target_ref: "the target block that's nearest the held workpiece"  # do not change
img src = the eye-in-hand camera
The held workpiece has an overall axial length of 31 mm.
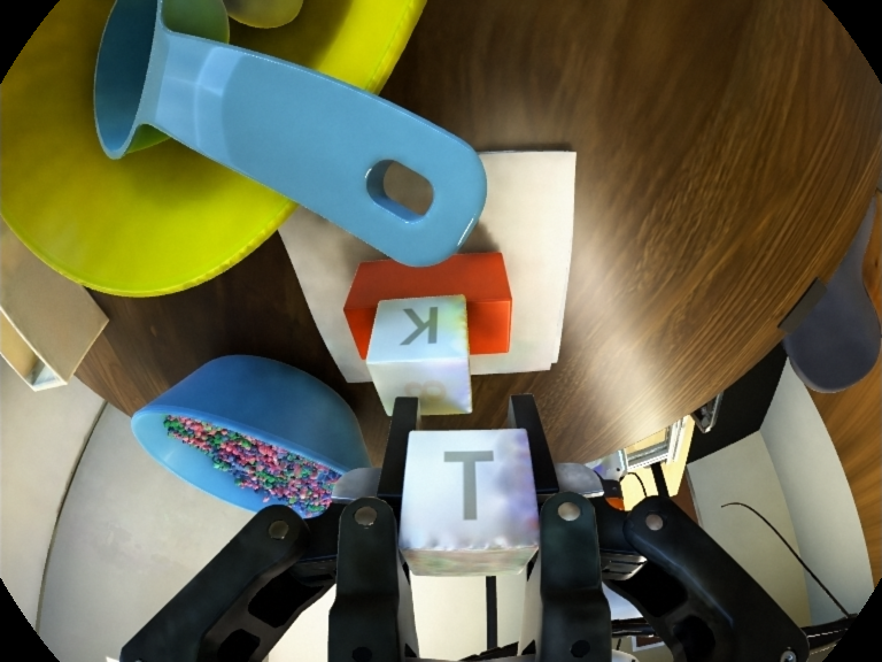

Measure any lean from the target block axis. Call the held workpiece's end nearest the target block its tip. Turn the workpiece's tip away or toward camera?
toward
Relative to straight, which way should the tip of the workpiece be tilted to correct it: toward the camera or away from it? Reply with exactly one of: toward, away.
toward
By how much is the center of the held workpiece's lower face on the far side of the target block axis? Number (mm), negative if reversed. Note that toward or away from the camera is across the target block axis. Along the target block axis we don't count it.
2.7
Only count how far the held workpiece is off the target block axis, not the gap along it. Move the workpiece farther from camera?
No
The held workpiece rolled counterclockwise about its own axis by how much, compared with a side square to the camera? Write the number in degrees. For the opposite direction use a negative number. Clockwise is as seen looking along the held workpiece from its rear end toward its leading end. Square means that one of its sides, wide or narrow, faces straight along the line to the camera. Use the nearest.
-2
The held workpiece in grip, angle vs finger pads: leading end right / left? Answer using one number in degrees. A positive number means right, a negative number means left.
0
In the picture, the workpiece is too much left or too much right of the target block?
Too much right
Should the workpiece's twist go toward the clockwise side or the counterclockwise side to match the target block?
counterclockwise
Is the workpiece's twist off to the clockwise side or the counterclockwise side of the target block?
clockwise
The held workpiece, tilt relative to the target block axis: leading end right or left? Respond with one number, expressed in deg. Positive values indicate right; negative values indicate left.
1
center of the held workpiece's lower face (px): (466,458)
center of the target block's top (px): (422,391)
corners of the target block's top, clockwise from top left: (364,362), (469,357), (472,414), (386,417)
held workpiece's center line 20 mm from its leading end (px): (467,525)
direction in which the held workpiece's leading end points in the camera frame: [0.03, -0.62, 0.79]
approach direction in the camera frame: [0.02, -0.70, 0.71]
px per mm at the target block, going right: 3.3
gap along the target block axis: 21.1 mm
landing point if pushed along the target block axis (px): (465,397)
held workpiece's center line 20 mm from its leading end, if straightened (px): (468,527)
